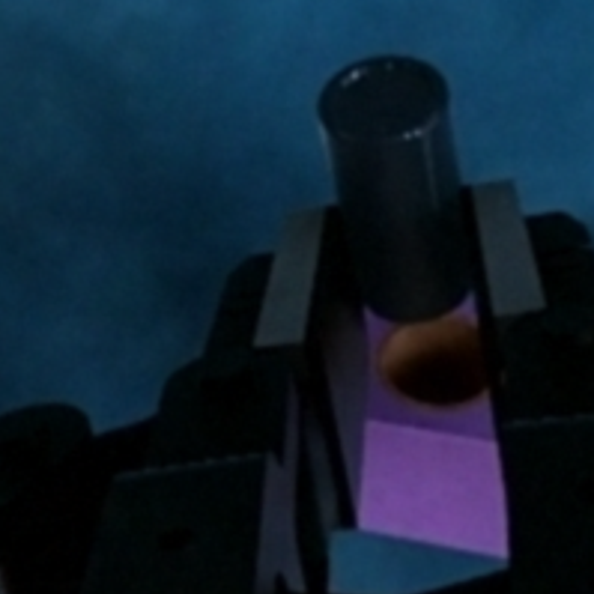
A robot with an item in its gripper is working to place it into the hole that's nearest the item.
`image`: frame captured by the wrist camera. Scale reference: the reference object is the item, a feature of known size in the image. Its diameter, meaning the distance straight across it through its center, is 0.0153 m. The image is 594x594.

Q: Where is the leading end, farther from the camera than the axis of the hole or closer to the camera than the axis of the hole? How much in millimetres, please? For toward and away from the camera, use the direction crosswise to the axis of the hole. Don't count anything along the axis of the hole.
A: Closer, 3.1 mm
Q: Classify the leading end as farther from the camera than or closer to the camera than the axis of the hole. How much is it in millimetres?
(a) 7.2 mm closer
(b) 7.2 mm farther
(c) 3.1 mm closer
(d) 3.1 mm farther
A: c
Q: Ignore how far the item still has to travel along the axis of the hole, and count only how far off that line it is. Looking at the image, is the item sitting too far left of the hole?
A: Yes
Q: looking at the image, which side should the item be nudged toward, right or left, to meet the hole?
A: right
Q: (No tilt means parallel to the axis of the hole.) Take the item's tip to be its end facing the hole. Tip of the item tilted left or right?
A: Right
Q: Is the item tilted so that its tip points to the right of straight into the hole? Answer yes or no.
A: yes
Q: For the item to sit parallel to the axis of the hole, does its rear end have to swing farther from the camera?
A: Yes
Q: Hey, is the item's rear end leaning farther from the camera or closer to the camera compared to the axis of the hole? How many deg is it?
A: Closer, 4°
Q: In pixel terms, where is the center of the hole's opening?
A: x=440, y=359
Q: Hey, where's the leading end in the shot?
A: x=415, y=278
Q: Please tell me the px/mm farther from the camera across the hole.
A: 5.4
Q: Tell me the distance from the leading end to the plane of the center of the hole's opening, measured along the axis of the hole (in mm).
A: 19.1 mm
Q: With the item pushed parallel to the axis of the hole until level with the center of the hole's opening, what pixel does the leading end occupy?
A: x=416, y=376
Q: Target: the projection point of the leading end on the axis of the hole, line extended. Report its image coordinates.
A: x=441, y=261
